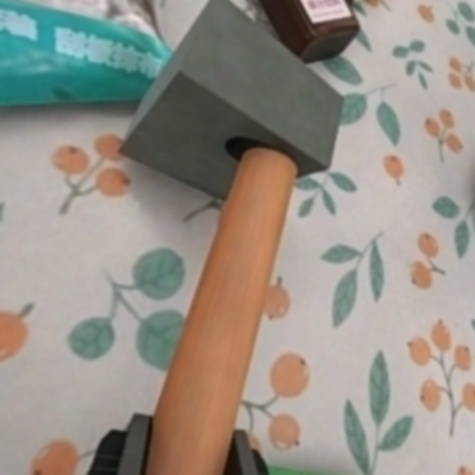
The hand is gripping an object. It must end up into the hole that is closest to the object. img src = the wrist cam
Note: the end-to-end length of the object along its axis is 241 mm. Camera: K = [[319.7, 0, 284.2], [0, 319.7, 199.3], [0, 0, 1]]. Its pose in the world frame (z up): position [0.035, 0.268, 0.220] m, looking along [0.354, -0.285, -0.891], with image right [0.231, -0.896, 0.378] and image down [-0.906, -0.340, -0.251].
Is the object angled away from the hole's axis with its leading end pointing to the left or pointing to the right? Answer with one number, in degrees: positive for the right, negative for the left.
0.6

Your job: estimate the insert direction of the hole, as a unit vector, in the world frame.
[1.00, 0.00, 0.00]

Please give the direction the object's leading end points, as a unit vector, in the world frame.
[1.00, -0.02, -0.03]

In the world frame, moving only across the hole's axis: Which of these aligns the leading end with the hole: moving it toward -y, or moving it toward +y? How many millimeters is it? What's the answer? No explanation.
+y, 8 mm

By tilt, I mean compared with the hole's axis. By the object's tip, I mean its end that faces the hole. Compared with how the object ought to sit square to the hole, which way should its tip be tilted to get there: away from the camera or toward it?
Toward it
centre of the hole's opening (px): (254, 154)
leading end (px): (270, 163)
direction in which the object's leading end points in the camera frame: [0.23, -0.89, 0.39]
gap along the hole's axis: 2 mm
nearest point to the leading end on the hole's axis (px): (252, 157)
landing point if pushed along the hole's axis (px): (271, 159)
